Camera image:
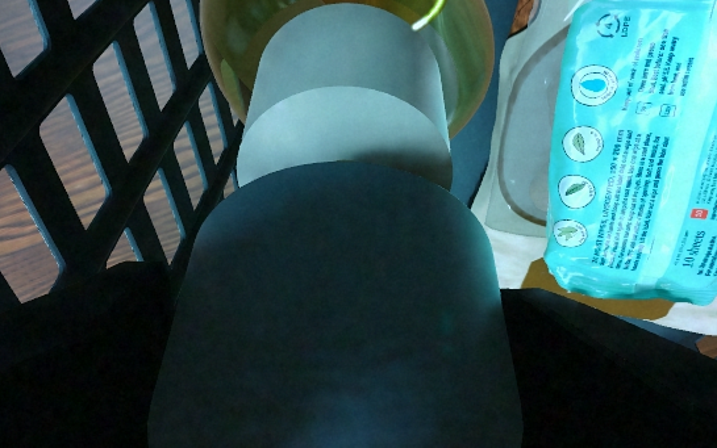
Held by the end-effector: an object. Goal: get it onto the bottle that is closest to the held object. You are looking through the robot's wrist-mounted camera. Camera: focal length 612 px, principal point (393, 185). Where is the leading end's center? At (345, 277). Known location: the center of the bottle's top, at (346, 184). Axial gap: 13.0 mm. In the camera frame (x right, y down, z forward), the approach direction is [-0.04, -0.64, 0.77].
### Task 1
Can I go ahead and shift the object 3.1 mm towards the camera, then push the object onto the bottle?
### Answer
Yes. It's already straight, so go ahead.
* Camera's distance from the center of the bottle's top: 7.8 cm
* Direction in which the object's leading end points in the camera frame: [-0.03, -0.64, 0.76]
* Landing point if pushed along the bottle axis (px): (347, 202)
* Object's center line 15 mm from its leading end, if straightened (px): (341, 394)
